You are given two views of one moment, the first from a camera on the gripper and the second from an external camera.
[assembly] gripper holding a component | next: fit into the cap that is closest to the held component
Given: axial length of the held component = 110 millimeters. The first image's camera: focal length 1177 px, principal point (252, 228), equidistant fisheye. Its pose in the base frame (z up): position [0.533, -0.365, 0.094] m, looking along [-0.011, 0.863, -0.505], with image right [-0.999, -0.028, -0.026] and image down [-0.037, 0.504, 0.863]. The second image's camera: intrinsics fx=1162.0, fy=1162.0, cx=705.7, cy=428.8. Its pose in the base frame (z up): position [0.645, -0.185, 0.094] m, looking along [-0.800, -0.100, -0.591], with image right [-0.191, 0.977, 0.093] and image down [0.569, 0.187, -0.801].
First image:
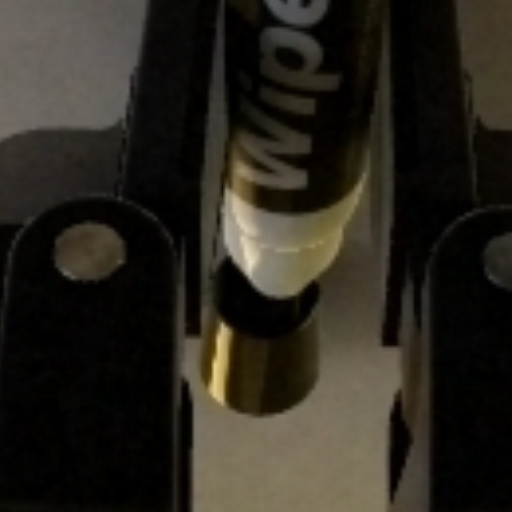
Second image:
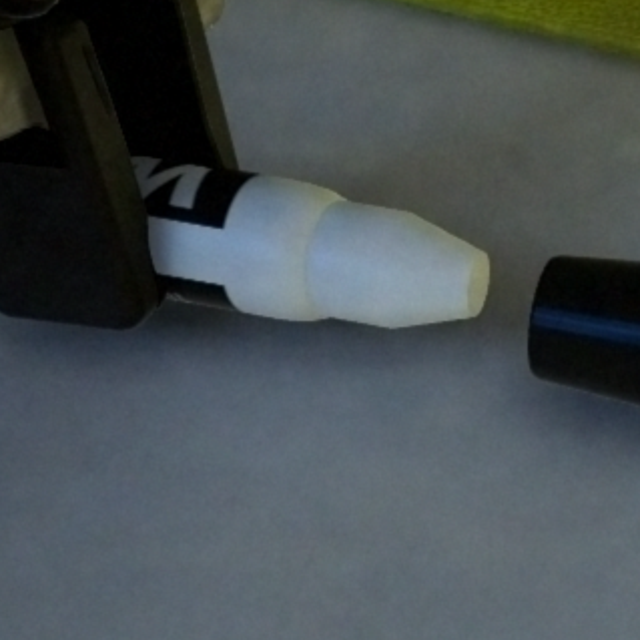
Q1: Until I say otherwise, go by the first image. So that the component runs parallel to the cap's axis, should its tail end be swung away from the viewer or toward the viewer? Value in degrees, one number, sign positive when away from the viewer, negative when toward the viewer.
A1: 1
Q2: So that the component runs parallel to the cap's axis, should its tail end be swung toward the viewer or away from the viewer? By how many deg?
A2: 1° away
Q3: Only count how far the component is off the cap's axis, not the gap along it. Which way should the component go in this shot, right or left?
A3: It should go left.
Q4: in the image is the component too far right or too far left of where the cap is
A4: too far right
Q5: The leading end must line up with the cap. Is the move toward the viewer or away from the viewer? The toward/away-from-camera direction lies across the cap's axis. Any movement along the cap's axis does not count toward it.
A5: Away
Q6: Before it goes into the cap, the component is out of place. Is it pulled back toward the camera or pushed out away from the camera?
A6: Pulled back
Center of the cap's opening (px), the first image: (265, 289)
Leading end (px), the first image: (279, 270)
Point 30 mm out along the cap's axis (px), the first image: (275, 168)
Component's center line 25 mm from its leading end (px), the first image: (289, 165)
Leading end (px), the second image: (478, 284)
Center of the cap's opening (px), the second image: (549, 317)
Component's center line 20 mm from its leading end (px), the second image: (323, 256)
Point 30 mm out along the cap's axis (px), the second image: (315, 277)
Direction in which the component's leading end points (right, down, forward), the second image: [0.98, 0.19, -0.09]
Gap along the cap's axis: 9.4 mm
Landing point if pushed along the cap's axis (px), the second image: (552, 297)
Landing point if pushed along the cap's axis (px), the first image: (276, 303)
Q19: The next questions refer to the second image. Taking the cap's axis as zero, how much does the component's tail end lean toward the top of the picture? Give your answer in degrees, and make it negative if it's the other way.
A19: 1
